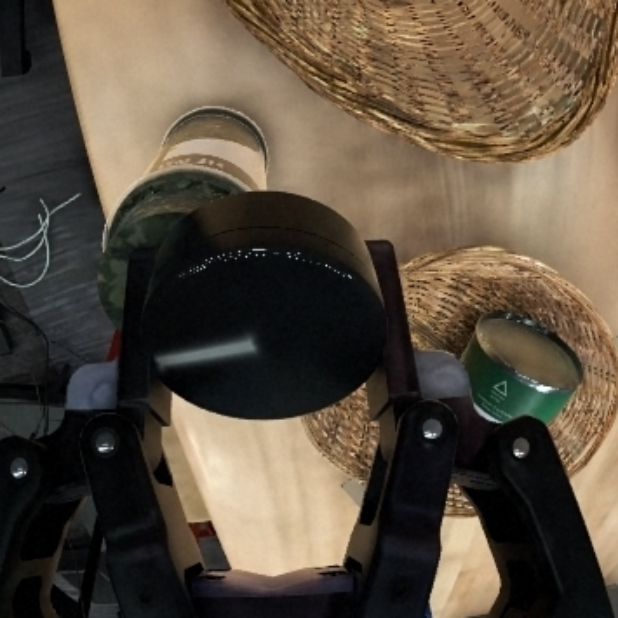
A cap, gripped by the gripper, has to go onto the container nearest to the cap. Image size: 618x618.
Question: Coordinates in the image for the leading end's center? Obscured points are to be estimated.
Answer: (263, 287)

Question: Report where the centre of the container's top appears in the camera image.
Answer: (179, 291)

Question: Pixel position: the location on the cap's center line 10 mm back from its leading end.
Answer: (263, 317)

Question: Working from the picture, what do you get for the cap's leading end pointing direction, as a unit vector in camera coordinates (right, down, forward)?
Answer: [0.00, -0.64, 0.77]

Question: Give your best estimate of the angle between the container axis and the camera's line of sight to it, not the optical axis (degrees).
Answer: 32

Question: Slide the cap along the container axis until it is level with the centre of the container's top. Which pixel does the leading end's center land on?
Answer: (263, 275)

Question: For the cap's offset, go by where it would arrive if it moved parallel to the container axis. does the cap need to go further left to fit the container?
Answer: yes

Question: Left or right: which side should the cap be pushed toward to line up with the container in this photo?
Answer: left

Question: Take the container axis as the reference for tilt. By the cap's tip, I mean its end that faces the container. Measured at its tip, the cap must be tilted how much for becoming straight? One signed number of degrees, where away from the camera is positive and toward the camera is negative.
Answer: +9°

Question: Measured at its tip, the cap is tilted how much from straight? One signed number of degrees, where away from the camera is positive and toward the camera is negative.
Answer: -9°

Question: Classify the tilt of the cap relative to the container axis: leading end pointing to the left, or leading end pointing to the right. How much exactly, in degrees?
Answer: 1° left

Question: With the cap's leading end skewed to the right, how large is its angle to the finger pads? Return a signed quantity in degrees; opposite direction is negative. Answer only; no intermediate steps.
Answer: 1

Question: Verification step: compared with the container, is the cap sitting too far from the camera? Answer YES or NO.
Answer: NO

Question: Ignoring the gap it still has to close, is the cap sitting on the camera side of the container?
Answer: Yes
